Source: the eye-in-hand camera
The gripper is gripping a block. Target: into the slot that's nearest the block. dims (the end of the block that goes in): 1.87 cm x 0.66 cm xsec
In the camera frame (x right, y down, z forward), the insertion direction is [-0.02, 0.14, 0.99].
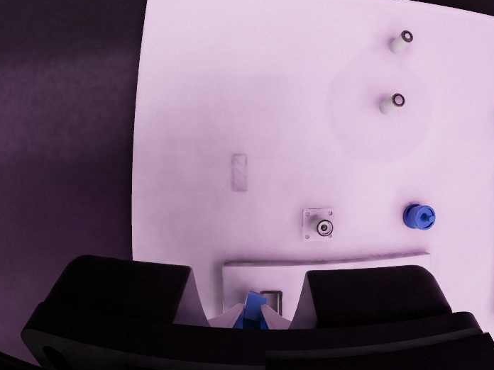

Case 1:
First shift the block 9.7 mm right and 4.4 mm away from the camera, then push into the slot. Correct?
No. Roll the block 16° counterclockwise, as seen from its tail end. Then make that move, and push it straight in.
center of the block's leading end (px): [251, 308]
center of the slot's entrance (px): [270, 311]
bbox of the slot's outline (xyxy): [262, 293, 279, 329]
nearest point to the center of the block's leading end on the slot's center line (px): [271, 314]
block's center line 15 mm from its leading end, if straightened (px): [251, 319]
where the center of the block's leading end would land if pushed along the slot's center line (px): [251, 305]
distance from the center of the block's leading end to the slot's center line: 10.7 mm
